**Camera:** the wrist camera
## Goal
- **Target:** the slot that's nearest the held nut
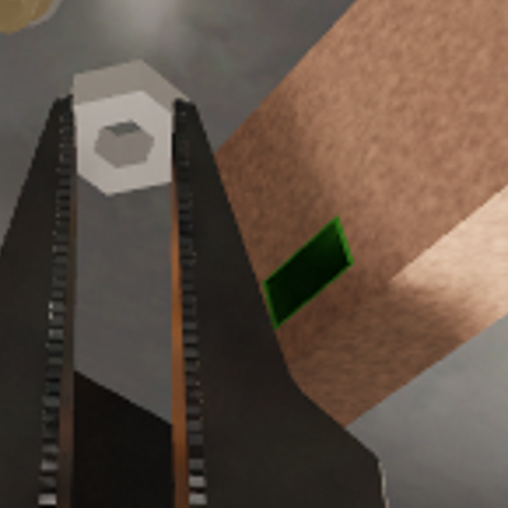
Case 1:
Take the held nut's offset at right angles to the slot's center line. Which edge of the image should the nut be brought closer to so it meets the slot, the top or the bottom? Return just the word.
bottom
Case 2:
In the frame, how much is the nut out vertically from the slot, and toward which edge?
6 mm, toward the top edge
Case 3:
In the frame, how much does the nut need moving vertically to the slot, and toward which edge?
6 mm, toward the bottom edge
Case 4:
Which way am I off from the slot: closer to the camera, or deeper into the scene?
Closer to the camera.
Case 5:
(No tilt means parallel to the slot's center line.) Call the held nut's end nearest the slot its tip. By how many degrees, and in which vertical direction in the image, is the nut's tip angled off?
15° down
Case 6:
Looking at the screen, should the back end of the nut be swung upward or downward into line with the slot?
downward
